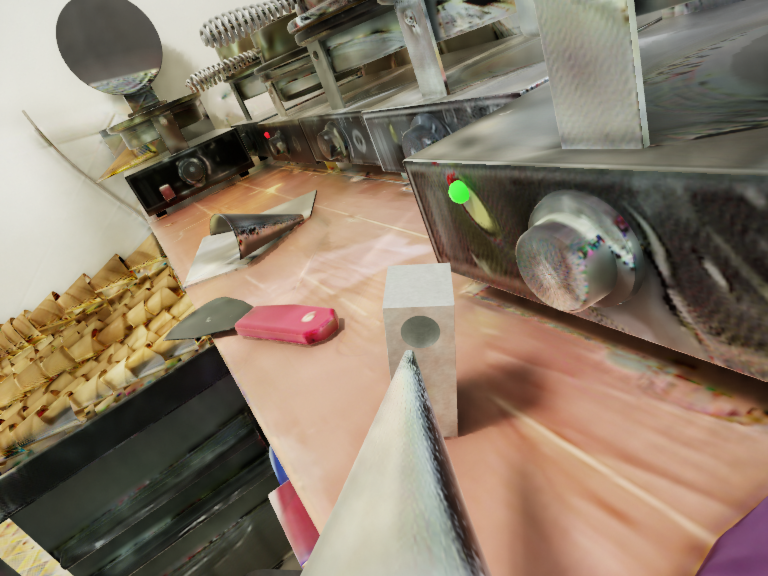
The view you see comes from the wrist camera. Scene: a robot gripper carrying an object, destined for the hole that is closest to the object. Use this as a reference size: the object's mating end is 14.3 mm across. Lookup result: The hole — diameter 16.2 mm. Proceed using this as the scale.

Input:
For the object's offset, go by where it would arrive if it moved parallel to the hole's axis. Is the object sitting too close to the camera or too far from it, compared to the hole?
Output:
Too close

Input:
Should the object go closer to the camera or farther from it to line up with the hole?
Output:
Farther

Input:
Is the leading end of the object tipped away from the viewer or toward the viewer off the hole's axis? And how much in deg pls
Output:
1° away

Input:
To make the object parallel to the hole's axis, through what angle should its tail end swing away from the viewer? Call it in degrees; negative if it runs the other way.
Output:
1

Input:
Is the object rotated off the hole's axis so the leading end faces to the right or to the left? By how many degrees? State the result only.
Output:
0°

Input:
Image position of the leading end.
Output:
[409, 351]

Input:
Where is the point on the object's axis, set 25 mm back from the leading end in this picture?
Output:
[407, 396]

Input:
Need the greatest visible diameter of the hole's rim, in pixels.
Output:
40

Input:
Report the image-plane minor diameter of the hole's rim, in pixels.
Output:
32

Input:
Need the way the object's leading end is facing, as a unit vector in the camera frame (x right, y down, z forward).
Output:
[0.07, -0.48, 0.88]

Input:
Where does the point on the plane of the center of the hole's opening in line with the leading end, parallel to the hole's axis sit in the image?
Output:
[410, 322]

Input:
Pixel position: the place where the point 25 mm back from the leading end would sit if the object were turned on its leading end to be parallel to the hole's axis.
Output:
[407, 397]
